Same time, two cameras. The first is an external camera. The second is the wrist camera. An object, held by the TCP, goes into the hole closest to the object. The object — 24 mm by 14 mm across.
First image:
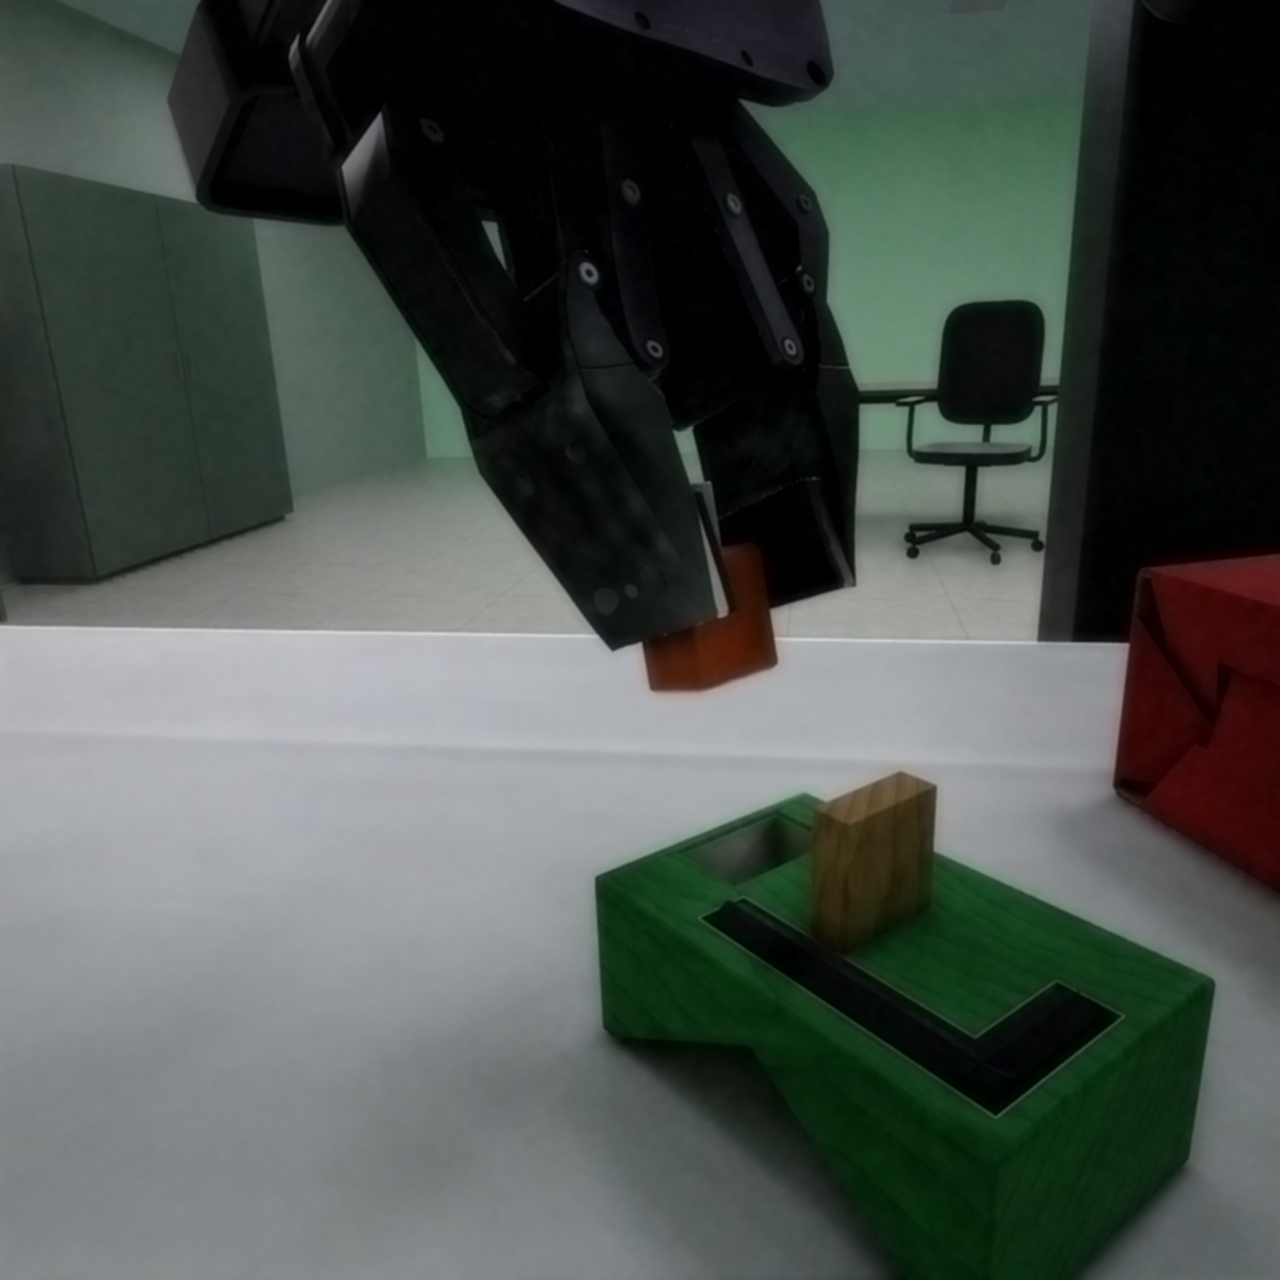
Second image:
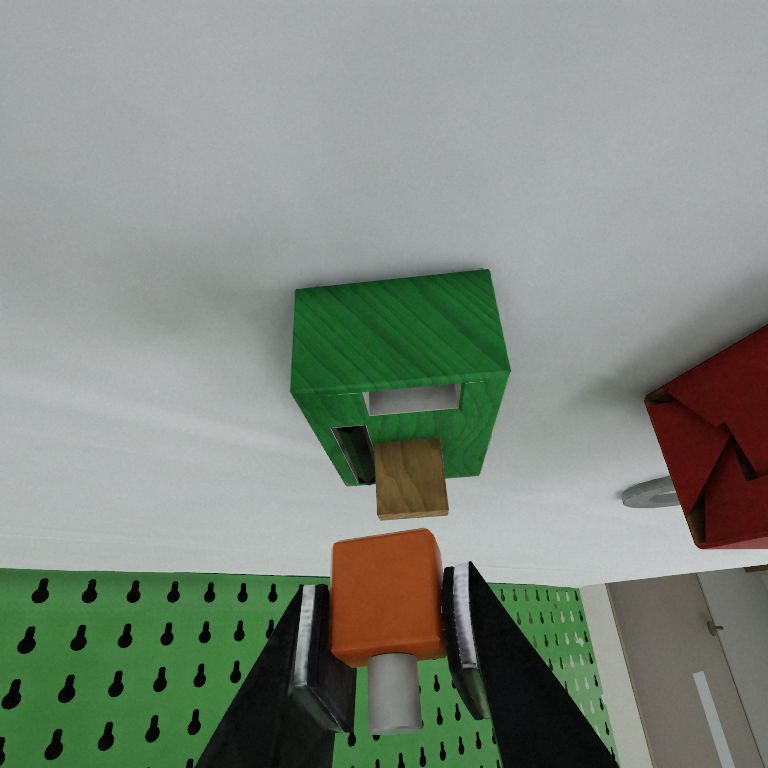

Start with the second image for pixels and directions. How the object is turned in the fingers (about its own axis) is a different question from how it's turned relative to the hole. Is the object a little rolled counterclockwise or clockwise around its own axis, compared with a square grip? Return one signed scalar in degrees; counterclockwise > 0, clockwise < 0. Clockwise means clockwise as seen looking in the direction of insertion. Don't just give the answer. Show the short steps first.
Across its leading end, its midline runs from (340, 549) to (434, 535)
Square in the fingers, that would run from (339, 549) to (434, 535)
So it's rolled about 1° counterclockwise
So: +1

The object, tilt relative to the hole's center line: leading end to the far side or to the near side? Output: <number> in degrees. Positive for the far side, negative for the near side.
+14

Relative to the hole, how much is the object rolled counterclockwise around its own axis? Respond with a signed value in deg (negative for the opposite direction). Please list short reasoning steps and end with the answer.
Across its leading end, its midline runs from (340, 549) to (434, 535)
Matched to the hole, that would run from (338, 546) to (434, 538)
So it's rolled about 8° counterclockwise
So: +8
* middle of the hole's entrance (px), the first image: (756, 845)
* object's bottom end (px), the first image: (715, 681)
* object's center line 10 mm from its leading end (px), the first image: (707, 628)
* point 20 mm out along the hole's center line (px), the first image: (756, 752)
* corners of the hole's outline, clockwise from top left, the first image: (678, 851), (775, 811), (833, 839), (734, 884)
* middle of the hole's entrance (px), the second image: (412, 402)
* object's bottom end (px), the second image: (386, 542)
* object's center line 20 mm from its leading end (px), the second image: (390, 636)
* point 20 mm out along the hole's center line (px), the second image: (419, 473)
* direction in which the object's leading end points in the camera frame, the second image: [-0.04, -0.74, 0.67]
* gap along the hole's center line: 36.5 mm
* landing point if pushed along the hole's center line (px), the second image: (378, 404)
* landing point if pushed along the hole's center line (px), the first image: (718, 859)

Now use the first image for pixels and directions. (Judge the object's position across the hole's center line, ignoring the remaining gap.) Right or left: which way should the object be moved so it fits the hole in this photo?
right

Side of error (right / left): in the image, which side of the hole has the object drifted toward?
Left
